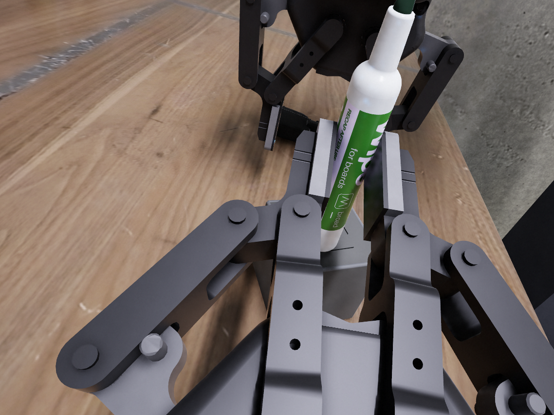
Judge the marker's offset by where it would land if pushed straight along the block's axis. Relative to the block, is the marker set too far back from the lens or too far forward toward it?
Too far forward toward the lens, 13 mm.
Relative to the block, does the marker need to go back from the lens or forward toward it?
Back from the lens, 13 mm.
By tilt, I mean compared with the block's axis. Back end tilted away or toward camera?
toward
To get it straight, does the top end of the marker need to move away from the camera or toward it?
Away
